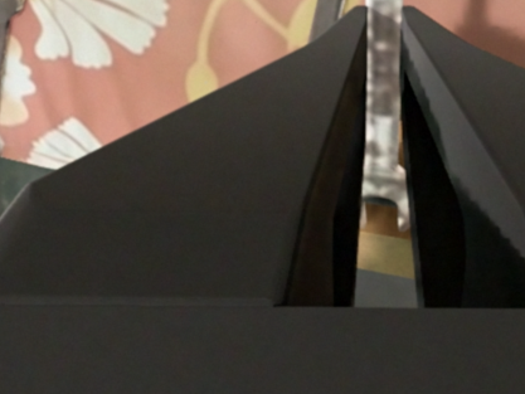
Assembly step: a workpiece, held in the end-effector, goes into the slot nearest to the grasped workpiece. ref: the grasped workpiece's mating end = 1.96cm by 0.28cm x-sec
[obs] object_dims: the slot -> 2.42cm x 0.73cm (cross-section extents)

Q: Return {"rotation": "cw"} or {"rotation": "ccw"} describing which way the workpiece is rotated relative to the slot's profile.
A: {"rotation": "ccw"}
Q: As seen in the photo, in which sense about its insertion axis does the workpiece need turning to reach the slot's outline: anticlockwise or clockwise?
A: clockwise
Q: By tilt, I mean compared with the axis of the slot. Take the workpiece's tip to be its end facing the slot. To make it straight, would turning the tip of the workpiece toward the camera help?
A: No
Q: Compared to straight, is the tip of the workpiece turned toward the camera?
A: Yes
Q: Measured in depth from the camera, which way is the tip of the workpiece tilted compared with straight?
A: Toward the camera
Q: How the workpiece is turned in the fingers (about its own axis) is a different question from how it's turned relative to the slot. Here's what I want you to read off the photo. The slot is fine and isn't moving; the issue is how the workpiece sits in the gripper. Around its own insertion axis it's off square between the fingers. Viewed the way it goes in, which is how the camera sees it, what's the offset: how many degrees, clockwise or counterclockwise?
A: 6.1 degrees clockwise
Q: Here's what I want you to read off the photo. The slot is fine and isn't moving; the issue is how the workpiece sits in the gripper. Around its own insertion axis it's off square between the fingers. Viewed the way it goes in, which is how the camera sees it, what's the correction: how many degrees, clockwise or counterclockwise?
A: 6.1 degrees counterclockwise
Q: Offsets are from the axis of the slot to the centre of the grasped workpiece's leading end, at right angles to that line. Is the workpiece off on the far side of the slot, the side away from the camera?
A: No
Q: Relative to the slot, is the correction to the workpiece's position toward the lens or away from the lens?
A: Away from the lens
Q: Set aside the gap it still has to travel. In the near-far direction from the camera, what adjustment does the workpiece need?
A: Move it farther from the camera.
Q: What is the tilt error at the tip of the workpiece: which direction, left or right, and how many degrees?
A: Left, 7.7°
